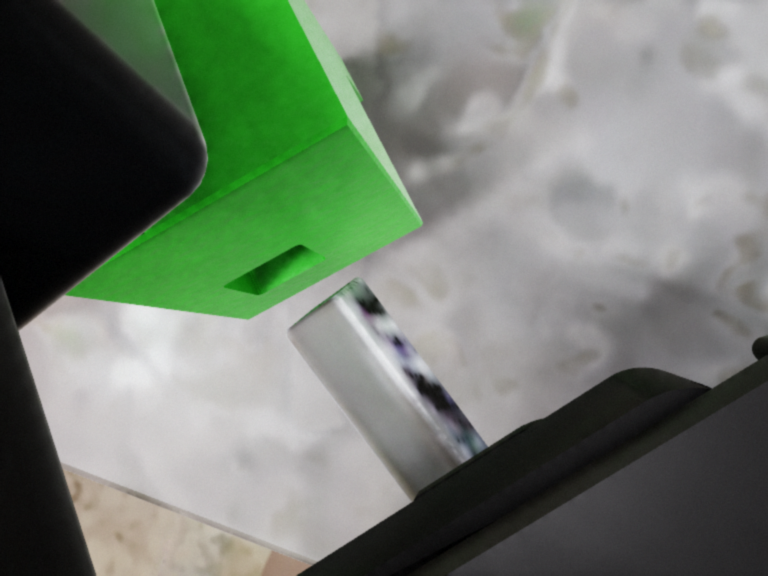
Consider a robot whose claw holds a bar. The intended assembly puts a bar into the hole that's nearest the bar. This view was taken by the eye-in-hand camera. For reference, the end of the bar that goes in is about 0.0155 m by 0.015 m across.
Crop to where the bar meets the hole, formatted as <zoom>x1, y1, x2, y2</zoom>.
<zoom>200, 176, 600, 576</zoom>
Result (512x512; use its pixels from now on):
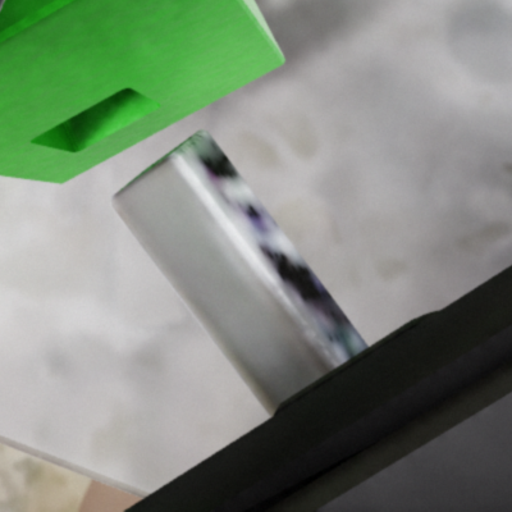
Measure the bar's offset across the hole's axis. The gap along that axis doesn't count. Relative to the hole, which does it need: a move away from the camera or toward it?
toward
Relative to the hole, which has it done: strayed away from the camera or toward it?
away
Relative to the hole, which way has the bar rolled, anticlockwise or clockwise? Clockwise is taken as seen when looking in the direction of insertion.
anticlockwise
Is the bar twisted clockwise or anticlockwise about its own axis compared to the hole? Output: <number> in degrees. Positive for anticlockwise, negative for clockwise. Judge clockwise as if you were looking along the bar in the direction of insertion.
15
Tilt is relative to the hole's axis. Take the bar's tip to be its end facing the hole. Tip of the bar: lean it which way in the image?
Right
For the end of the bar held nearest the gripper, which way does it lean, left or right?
right
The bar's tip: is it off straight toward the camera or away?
Toward, by 14°.
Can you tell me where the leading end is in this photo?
[156, 162]
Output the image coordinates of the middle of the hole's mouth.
[99, 122]
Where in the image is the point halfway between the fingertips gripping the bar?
[414, 504]
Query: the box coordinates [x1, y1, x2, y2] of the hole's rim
[27, 86, 163, 153]
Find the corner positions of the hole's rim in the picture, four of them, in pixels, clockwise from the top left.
[27, 142], [127, 86], [163, 105], [75, 153]
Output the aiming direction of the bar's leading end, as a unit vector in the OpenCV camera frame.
[-0.60, -0.80, -0.07]
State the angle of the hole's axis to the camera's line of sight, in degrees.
74 degrees
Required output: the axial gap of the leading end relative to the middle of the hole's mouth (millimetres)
8.3 mm
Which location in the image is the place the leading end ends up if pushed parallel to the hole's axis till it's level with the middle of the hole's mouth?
[134, 115]
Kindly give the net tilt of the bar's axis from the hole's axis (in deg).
18 degrees
